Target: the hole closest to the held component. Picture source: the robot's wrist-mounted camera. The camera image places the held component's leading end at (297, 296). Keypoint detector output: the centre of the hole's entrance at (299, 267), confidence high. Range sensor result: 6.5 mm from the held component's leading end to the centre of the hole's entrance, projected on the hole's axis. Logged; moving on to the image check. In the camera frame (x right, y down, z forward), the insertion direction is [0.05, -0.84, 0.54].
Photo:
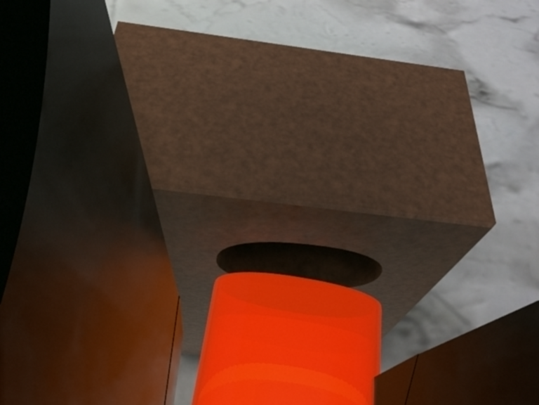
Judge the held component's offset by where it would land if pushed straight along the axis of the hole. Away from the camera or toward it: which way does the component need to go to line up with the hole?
away
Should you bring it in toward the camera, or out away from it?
Out away from it
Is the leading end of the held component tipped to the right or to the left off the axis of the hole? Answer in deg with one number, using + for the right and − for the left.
5
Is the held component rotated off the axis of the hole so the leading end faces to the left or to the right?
Right
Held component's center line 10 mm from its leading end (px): (290, 360)
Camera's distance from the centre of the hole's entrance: 9.0 cm
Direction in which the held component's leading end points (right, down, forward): [0.13, -0.84, 0.53]
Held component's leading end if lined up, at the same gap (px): (298, 303)
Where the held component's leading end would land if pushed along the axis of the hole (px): (298, 258)
